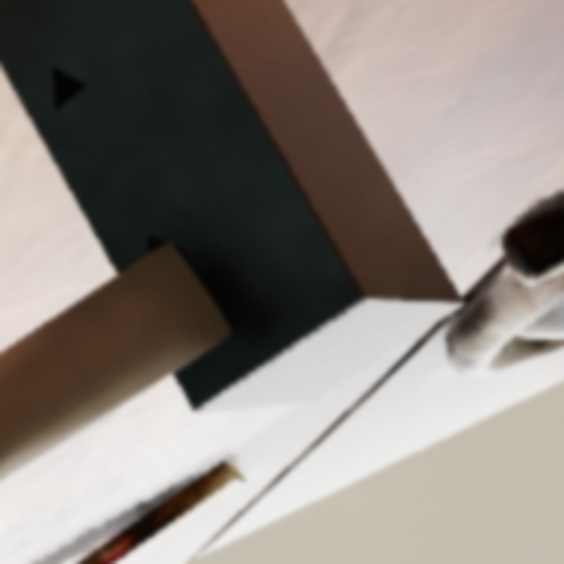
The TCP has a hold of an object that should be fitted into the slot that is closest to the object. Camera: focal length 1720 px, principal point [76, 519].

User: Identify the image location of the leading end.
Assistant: [201, 287]
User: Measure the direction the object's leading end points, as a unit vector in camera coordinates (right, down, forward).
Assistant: [0.34, -0.30, 0.89]
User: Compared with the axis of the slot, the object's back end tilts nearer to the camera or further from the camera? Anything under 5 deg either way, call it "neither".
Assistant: Nearer
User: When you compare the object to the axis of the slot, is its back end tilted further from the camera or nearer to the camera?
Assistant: Nearer
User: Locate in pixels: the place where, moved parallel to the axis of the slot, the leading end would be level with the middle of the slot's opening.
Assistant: [207, 287]
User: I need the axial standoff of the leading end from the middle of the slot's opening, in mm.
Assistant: 1.8
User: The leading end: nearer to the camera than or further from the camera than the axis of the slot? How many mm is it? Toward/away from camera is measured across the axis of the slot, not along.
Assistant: 4.2 mm nearer
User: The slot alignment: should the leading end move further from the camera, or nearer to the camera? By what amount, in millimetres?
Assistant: 4.2 mm further
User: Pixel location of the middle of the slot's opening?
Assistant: [175, 283]
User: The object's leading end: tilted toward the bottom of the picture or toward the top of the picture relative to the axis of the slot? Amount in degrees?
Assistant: 11 deg up
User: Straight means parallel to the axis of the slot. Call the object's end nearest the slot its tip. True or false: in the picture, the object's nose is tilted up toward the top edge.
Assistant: True
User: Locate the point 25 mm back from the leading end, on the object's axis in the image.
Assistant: [136, 329]
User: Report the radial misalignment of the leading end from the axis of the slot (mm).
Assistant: 4.3
